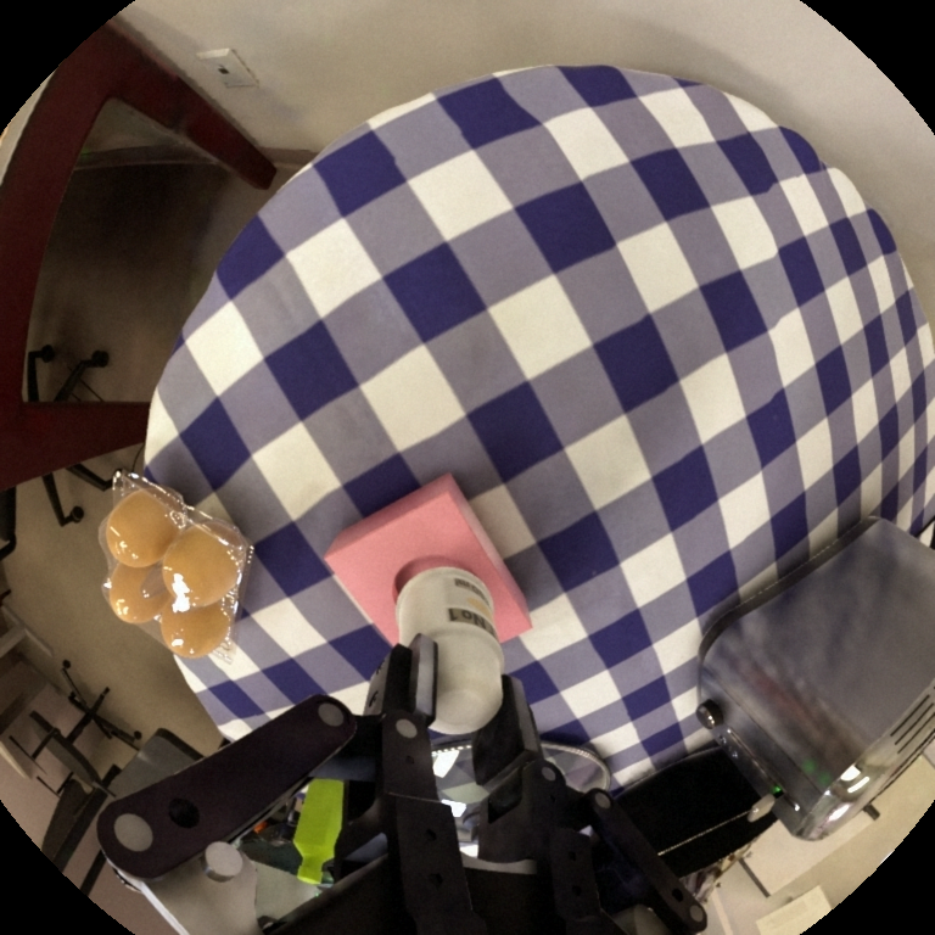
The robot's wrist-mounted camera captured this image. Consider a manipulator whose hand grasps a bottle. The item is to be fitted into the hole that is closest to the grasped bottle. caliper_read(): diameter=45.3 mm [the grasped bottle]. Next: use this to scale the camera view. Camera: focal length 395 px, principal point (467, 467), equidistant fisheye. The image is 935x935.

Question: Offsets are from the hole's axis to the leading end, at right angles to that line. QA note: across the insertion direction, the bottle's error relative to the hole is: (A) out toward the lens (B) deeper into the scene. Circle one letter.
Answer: A

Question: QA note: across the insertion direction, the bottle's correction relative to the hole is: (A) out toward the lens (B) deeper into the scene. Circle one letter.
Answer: B

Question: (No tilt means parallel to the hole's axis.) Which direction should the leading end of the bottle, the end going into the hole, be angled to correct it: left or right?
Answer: right

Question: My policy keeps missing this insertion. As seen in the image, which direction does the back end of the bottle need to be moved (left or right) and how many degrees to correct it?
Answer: Left, 4.2 degrees

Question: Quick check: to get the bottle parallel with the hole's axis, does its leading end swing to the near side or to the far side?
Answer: Near side

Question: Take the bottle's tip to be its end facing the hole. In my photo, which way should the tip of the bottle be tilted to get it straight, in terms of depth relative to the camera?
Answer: Toward the camera

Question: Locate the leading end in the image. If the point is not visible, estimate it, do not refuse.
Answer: (444, 611)

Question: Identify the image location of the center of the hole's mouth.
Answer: (436, 593)

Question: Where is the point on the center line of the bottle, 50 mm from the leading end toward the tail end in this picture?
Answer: (452, 671)

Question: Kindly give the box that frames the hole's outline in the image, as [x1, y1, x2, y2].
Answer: [392, 554, 481, 628]

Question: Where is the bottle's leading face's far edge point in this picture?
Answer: (442, 652)

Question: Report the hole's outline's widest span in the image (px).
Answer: 89 px

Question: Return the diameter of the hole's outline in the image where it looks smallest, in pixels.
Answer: 73 px

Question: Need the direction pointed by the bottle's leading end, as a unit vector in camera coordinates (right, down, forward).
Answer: [-0.11, -0.09, 0.99]

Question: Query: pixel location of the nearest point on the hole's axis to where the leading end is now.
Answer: (434, 621)

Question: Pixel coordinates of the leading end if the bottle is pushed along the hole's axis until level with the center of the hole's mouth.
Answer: (446, 584)

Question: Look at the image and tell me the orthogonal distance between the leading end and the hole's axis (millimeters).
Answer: 7.8 mm
